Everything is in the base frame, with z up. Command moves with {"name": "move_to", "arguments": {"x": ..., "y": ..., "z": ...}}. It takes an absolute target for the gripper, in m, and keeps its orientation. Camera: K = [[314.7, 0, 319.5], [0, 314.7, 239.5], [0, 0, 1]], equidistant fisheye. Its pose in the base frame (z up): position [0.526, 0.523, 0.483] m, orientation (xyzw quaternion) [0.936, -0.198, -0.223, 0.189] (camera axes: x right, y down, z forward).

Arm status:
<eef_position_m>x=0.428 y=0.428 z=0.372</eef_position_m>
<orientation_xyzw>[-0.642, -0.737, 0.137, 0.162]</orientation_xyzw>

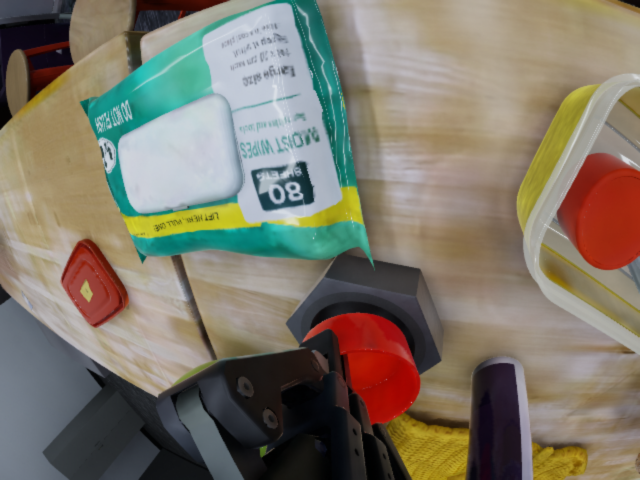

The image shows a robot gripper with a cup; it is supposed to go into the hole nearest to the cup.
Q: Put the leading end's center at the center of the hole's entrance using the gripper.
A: {"name": "move_to", "arguments": {"x": 0.424, "y": 0.420, "z": 0.353}}
